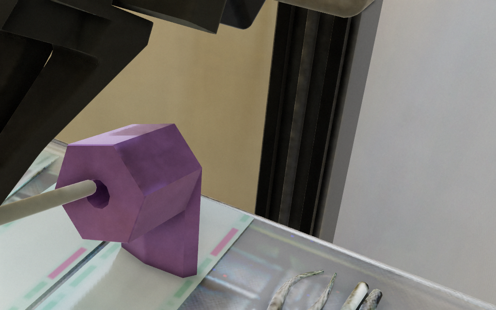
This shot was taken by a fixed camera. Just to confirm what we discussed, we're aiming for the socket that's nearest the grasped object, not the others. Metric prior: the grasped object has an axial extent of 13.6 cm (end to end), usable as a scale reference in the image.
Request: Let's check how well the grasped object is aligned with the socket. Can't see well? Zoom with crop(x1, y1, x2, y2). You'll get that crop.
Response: crop(30, 140, 140, 250)
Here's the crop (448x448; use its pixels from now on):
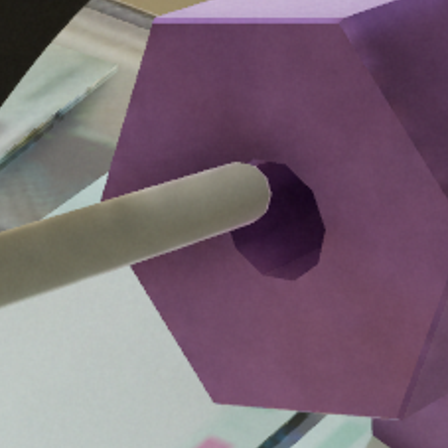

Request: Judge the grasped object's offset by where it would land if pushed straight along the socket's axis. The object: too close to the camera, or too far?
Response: Too close

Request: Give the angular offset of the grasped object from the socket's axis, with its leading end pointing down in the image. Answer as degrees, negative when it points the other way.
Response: 3.7

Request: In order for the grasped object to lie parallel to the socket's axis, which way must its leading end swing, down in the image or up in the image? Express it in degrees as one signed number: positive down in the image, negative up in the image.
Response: -3.7

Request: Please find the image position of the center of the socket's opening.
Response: (273,220)

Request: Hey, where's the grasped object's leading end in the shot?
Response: (250,190)

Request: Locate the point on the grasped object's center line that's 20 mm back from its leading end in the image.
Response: (77,245)

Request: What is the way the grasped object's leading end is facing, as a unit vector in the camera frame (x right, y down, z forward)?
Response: [0.45, -0.17, 0.88]

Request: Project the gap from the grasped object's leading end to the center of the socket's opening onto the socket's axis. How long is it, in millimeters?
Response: 4.8 mm

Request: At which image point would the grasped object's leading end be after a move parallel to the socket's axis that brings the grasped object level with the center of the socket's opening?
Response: (286,175)
